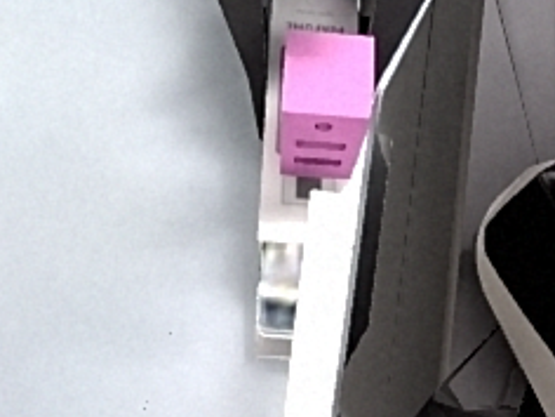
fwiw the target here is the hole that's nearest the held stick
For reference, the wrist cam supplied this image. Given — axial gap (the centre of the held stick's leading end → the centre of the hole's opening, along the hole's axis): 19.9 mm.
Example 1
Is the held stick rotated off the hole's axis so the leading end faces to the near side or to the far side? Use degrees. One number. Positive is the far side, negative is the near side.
18

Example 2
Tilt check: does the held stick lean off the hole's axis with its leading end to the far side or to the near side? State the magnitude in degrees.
far side, 18°

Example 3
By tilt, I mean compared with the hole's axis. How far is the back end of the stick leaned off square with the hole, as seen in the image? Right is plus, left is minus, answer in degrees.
-2°

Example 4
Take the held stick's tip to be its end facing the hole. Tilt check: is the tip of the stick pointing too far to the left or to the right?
right

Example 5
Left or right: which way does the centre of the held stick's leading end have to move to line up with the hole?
left

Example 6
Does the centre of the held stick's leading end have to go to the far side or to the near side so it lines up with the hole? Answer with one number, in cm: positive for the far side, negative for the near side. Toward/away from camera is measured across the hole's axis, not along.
0.03

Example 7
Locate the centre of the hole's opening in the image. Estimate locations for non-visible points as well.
(320, 145)

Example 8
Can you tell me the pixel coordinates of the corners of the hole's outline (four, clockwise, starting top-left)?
(295, 139), (346, 143), (344, 151), (294, 147)

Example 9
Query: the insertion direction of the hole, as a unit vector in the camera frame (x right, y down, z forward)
[0.04, -0.96, 0.28]

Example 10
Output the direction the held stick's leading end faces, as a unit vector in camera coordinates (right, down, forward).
[0.07, -0.83, 0.56]

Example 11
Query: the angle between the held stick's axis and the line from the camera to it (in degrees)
51°

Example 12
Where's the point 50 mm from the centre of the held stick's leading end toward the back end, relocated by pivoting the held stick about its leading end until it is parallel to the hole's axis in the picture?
(326, 330)
